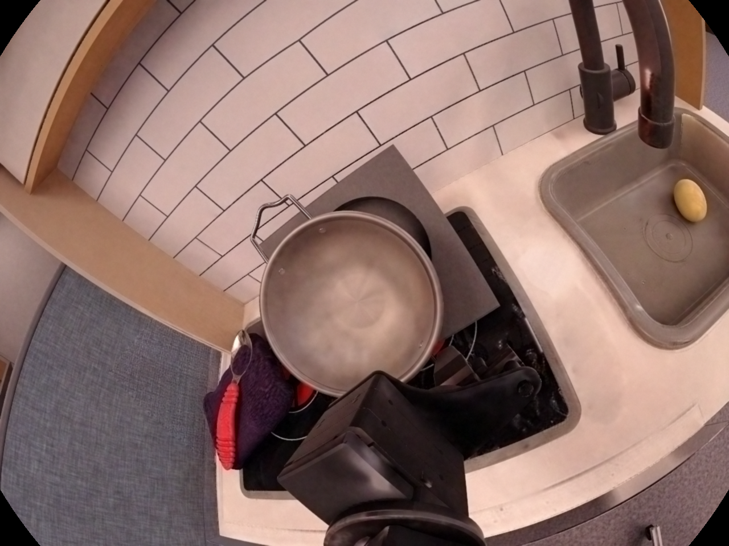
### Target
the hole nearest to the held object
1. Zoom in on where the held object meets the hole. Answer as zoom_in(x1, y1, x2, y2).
zoom_in(240, 130, 550, 440)
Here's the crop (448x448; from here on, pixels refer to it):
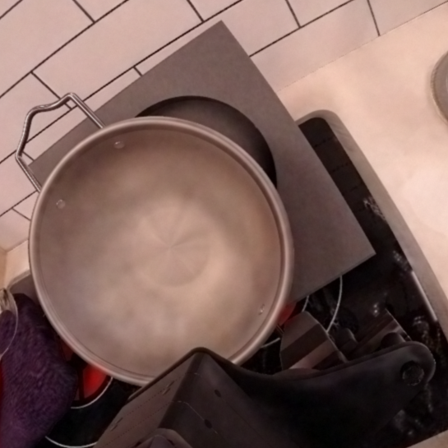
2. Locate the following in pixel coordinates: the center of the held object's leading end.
(170, 247)
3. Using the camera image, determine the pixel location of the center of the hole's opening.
(187, 183)
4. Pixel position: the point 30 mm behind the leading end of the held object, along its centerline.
(149, 259)
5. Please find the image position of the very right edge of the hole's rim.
(276, 184)
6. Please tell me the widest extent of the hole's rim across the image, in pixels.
175 px
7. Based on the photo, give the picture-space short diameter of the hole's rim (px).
170 px
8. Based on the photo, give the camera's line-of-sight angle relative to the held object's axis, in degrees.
16°
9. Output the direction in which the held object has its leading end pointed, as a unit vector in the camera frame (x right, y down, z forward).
[0.22, -0.05, 0.97]
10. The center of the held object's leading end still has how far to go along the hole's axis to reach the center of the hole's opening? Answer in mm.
Unclear from nearly end-on: probably 6 to 25 mm. A side view would settle it.
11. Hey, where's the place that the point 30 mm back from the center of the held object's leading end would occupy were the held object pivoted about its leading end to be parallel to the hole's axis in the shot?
(147, 260)
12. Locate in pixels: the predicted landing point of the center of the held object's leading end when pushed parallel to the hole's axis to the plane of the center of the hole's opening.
(176, 243)
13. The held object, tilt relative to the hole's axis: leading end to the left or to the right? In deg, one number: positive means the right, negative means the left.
-1
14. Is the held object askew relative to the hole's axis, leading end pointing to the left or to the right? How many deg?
left, 1°
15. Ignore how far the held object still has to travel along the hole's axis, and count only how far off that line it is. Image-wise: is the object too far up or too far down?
Too far down
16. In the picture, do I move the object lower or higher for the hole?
Move it higher in the picture.
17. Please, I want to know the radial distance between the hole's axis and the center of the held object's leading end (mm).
27 mm
